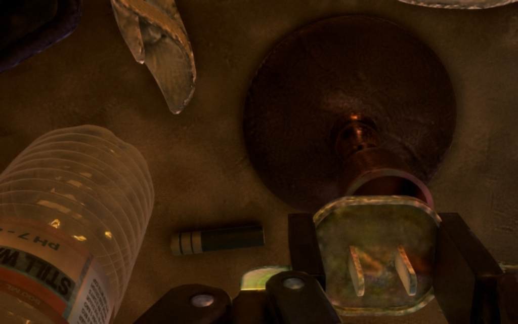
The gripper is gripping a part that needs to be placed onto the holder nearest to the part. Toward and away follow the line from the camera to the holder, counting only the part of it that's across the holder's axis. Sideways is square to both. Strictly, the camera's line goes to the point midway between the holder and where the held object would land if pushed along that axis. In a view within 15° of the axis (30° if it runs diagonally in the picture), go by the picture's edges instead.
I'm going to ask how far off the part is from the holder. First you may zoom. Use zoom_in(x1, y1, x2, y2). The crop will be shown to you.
zoom_in(200, 74, 450, 324)
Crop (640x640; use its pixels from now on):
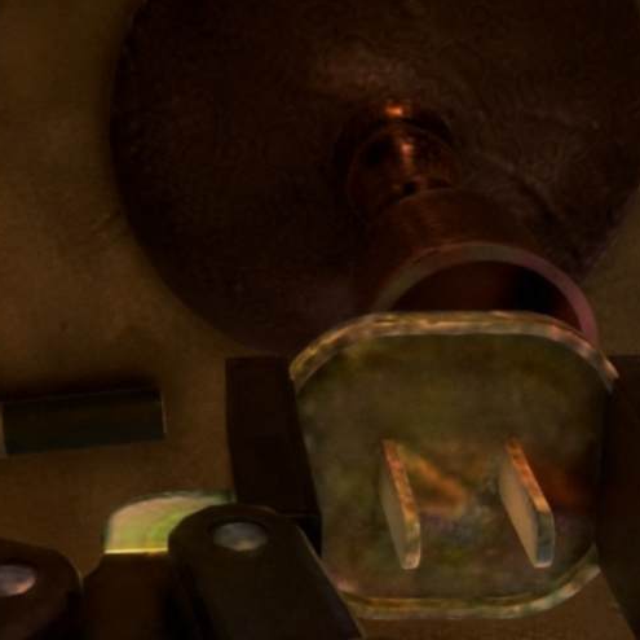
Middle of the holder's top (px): [477, 357]
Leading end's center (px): [444, 460]
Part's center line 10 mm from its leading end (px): [461, 504]
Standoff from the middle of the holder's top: 28.0 mm
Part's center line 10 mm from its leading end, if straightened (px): [462, 511]
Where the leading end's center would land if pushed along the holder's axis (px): [404, 343]

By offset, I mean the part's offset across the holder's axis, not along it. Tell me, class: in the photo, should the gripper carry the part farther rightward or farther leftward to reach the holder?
It should carry it farther rightward.

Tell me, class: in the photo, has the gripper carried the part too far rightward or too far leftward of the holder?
It has carried it too far leftward.

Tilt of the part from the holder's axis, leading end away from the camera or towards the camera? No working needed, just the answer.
Away

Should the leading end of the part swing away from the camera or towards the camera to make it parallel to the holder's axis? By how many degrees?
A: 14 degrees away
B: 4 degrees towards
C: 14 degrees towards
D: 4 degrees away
B

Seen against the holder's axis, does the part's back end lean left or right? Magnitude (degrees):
1 degree right

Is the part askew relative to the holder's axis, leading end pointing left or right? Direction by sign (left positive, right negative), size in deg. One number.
1

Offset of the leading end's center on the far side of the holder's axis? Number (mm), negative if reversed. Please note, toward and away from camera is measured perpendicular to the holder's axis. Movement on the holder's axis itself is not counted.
-5.3

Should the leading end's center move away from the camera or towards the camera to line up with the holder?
Away
